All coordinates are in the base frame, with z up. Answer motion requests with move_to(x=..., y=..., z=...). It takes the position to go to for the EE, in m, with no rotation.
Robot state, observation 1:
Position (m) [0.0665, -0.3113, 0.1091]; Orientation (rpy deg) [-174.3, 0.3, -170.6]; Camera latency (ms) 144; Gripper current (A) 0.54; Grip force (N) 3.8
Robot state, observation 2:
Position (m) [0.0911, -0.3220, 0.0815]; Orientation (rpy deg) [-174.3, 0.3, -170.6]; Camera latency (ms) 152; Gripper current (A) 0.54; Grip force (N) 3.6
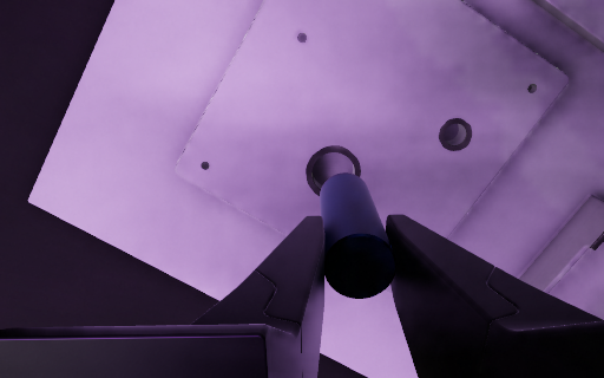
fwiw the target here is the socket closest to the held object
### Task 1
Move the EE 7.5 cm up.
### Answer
move_to(x=0.0911, y=-0.3220, z=0.1565)
